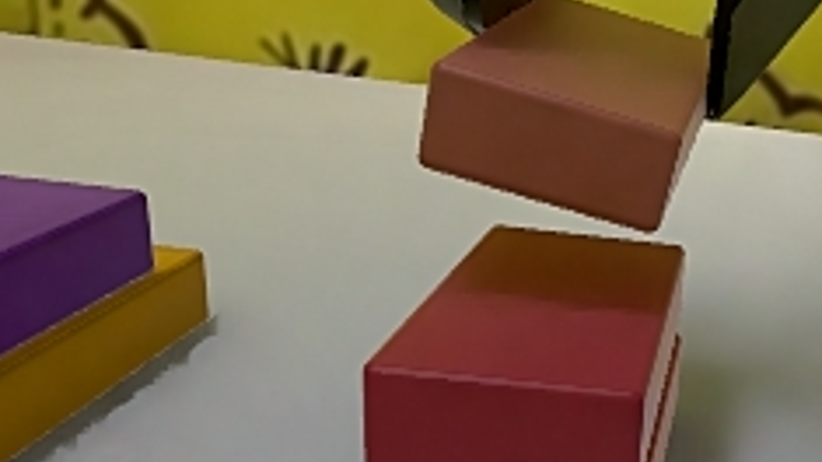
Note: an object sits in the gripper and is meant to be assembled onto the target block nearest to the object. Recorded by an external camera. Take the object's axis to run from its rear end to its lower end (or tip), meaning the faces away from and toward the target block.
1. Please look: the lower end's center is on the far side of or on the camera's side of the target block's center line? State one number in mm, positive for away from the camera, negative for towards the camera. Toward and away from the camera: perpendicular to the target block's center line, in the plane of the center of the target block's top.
24
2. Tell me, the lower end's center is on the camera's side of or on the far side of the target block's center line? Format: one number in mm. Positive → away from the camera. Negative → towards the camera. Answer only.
24
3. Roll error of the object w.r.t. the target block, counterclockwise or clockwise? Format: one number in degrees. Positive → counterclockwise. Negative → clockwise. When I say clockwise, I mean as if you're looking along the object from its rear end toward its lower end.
-1.5
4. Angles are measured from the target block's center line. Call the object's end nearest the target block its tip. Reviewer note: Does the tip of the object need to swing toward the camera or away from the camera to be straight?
The tip needs to swing 6.2° toward the camera.
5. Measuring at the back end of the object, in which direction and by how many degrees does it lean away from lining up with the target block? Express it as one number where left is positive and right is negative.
-9.1°
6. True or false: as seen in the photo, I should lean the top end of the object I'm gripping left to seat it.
True
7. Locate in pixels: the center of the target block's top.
[553, 292]
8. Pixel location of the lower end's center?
[583, 140]
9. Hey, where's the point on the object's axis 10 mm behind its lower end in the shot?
[598, 70]
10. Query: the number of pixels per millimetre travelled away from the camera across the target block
2.5
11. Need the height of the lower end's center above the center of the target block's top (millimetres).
15
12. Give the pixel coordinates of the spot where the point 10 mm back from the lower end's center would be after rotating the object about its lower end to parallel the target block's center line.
[587, 66]
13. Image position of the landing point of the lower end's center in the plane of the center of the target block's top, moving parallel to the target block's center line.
[578, 241]
